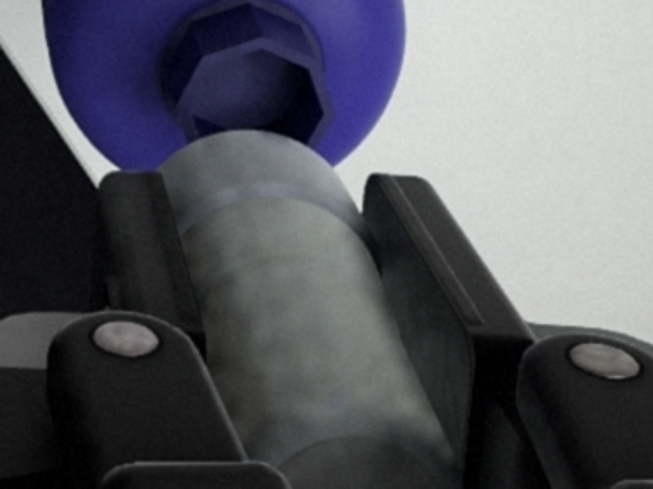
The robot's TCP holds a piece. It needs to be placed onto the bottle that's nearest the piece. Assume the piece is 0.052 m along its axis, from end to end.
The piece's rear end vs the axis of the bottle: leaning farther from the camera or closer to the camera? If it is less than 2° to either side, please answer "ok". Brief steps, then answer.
If it were straight, the piece would be seen about 32° from end-on
It's seen about 26° from end-on
Its rear end leans 32 - 26 = 6° closer to the camera, so its leading end points farther from the camera
So: closer

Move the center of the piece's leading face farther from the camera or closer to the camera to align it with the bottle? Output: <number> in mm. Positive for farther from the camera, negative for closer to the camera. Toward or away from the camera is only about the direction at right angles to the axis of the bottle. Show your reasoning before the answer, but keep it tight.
Leading end at (242, 236), bottle at (255, 110)
Gap along the axis ≈ 23.9 mm
Pushed straight on, it lands at (210, 135)
Its miss has a component of 9.7 px farther from the camera
Scale that way ≈ 7.33 px/mm
Offset = 9.7 / 7.33 = 1.3 mm
So: -1.3

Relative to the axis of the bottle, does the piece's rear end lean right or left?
right

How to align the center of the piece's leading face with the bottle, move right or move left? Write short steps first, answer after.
Leading end at (242, 236), bottle at (255, 110)
Gap along the axis ≈ 23.9 mm
Pushed straight on, it lands at (210, 135)
Its miss has a component of 50.3 px left
Scale that way ≈ 8.12 px/mm
Offset = 50.3 / 8.12 = 6.2 mm
So: right

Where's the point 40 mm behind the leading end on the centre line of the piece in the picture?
(318, 442)

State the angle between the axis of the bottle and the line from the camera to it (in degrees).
28°
